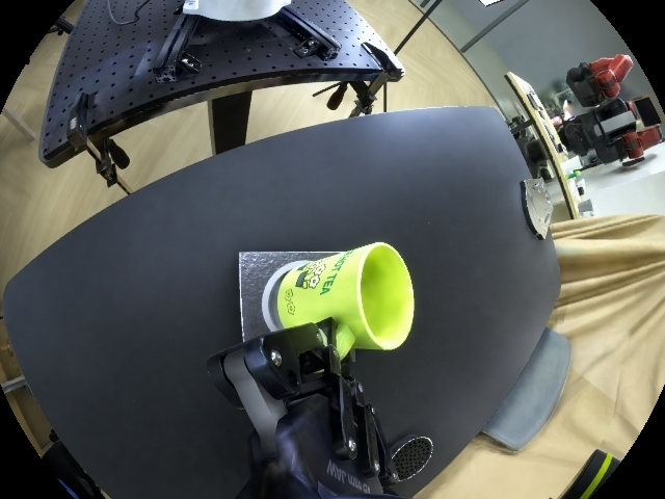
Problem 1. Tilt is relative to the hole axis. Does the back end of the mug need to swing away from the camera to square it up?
No

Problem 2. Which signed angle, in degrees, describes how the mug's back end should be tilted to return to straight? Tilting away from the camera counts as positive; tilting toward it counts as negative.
-23.4°

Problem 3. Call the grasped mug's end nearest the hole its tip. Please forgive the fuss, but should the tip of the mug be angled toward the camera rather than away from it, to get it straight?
No

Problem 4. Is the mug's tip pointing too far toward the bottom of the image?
Yes

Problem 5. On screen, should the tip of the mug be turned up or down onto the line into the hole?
up

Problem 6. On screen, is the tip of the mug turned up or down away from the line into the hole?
down
